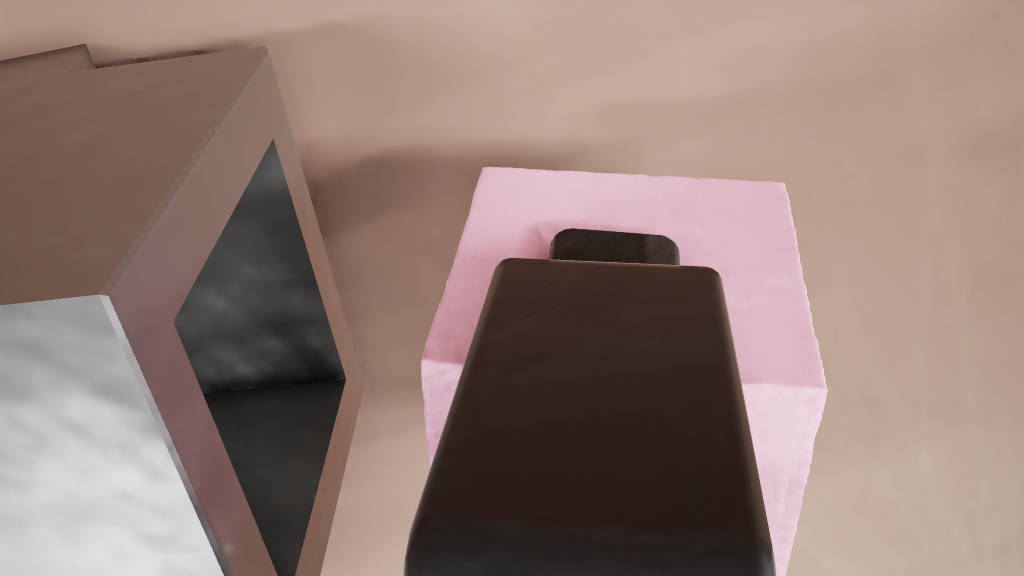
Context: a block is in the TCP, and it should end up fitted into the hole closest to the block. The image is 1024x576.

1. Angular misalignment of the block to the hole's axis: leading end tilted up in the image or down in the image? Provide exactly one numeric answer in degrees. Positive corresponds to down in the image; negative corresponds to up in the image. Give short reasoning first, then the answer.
Leading end at [459, 377]
50 mm back along its center line: [722, 394]
If it were straight, that would be at [720, 351]
The difference has a component of 42.1 px down in the image
At about 5.34 px/mm, that's 42.1 / 5.34 = 7.9 mm
Its tail end leans asin(7.9 / 50) = 9° that way, so its leading end points up in the image
Answer: -9
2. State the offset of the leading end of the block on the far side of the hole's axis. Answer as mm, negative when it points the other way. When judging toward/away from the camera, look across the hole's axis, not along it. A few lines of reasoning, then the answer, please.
Leading end at [459, 377], hole at [280, 357]
Gap along the axis ≈ 32.1 mm
Pushed straight in, it lands at [299, 393]
Its miss has a component of 16.1 px farther from the camera
Scale that way ≈ 1.71 px/mm
Offset = 16.1 / 1.71 = 9.4 mm
Answer: 9.4
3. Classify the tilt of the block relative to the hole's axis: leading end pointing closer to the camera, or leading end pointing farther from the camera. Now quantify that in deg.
0°
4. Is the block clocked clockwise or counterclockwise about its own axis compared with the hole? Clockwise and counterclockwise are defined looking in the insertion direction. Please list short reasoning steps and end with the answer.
Across its leading end, its midline runs from [450, 246] to [467, 485]
Matched to the hole, that would run from [451, 243] to [466, 489]
So it's rolled about 2° counterclockwise
Answer: Counterclockwise
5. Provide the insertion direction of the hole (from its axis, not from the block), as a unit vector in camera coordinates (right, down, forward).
[-0.99, 0.10, 0.10]
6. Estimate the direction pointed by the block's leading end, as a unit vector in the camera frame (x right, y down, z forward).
[-0.99, -0.05, 0.11]
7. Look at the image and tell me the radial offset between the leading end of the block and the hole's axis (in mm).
11.9
